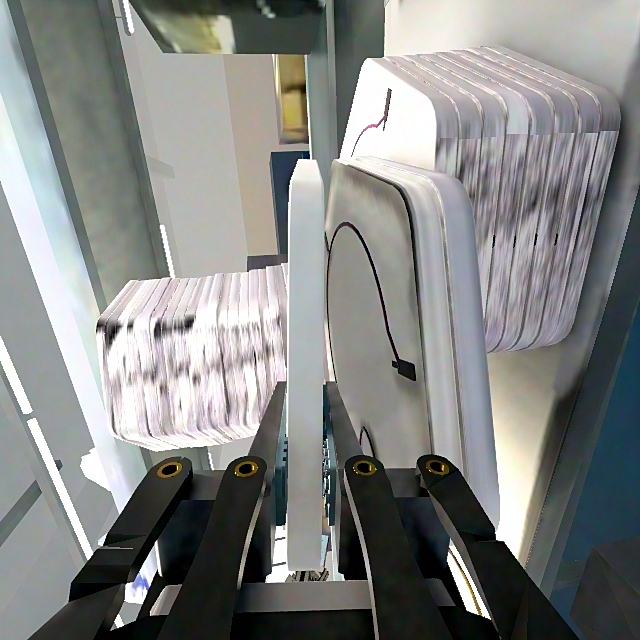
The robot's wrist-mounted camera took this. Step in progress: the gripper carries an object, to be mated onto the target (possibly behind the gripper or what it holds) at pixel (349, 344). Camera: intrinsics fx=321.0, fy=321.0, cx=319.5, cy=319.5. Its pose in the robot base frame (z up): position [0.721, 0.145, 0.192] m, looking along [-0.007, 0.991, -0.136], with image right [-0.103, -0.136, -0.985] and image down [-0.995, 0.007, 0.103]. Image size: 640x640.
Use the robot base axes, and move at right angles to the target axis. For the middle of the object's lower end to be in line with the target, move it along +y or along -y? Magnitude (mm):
Can't tell exactly from this view: somewhere between 2 mm -y and 12 mm +y. A closer look or another angle would help.
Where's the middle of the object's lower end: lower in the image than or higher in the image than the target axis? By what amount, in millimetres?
0 mm
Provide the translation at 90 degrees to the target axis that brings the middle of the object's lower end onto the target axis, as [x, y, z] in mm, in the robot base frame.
[0.2, 2.6, 0.0]
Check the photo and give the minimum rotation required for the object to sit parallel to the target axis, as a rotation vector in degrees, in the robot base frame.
[5, -6, 0]
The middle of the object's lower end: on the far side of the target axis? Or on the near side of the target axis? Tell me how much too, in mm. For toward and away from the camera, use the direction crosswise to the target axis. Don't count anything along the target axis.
Can't tell exactly from this view: somewhere between 11 mm to the near side and 4 mm to the far side. I'd look again from closer, or from another side.
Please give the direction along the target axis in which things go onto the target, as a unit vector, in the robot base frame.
[0.00, 0.00, -1.00]
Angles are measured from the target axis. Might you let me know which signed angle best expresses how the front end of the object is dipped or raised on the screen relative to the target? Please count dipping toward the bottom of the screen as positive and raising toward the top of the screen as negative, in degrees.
+7°
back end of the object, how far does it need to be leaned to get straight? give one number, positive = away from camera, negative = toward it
-5°
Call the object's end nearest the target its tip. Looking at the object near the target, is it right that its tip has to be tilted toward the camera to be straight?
No
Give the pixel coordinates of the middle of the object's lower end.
(314, 349)
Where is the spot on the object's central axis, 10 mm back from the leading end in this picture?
(300, 349)
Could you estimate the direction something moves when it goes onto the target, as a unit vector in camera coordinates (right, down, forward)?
[0.99, -0.10, 0.14]
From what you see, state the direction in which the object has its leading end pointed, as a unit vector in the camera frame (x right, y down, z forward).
[1.00, 0.01, 0.04]
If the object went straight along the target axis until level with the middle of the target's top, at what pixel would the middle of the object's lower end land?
(349, 345)
